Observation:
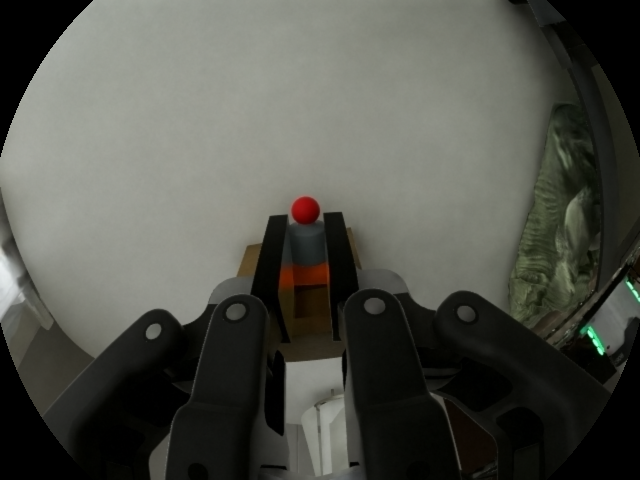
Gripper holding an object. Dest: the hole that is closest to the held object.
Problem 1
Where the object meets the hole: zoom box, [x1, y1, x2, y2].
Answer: [220, 190, 420, 390]
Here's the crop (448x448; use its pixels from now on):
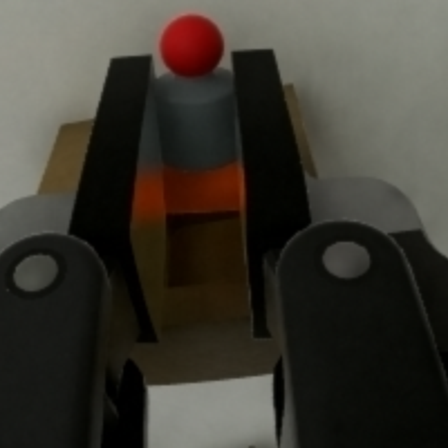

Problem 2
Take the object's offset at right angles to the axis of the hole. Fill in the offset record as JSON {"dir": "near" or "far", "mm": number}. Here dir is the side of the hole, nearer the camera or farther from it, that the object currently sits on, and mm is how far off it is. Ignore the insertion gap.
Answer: {"dir": "far", "mm": 5.1}

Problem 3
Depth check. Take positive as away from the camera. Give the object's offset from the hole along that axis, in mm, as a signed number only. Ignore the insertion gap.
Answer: +5.1

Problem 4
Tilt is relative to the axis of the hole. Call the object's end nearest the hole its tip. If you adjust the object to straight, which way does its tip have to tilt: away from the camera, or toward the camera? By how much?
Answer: Away from the camera, 5 degrees

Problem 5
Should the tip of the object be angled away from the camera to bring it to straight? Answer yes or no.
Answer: yes

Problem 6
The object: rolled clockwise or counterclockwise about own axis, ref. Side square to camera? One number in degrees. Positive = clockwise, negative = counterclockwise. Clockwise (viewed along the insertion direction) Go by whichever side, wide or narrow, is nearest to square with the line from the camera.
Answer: +4

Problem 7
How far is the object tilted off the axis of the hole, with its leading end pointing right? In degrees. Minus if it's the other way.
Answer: -8

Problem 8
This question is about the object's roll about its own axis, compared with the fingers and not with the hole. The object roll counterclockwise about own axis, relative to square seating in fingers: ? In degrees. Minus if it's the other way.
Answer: -1
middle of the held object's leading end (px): (204, 185)
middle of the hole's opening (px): (212, 225)
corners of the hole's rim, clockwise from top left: (155, 187), (267, 169), (283, 272), (146, 290)
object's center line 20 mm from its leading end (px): (194, 81)
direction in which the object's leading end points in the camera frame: [0.06, 0.88, 0.47]
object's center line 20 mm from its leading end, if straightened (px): (177, 90)
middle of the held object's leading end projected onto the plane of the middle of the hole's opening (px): (210, 205)
